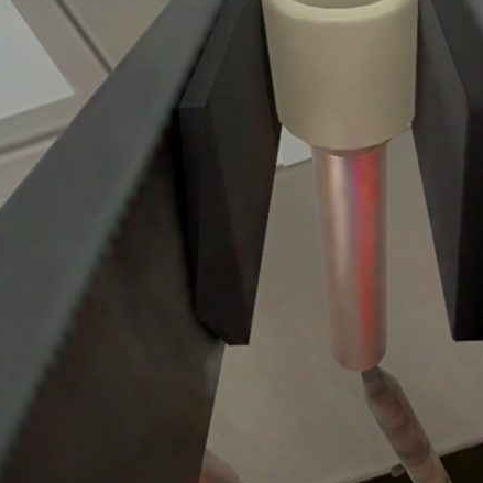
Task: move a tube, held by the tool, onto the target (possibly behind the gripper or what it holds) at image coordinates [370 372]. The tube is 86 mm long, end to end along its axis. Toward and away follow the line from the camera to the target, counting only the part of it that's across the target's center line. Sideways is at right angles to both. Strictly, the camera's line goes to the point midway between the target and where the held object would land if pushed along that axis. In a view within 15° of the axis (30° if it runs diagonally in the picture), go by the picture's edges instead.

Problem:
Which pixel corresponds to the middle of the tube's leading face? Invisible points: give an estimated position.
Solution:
(358, 343)
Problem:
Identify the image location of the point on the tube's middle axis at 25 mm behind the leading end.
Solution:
(355, 270)
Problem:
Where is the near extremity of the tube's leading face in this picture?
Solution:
(372, 368)
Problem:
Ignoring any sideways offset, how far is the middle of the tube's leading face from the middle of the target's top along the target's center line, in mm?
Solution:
5.6 mm
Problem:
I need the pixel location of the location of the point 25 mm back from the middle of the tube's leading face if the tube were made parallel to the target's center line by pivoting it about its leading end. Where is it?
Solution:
(327, 287)
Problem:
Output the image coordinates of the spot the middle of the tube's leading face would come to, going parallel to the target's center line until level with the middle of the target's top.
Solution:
(364, 354)
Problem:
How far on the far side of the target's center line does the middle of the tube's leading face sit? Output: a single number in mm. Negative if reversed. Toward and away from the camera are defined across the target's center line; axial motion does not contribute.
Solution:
3.9
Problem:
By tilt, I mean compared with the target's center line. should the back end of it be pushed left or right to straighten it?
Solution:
left
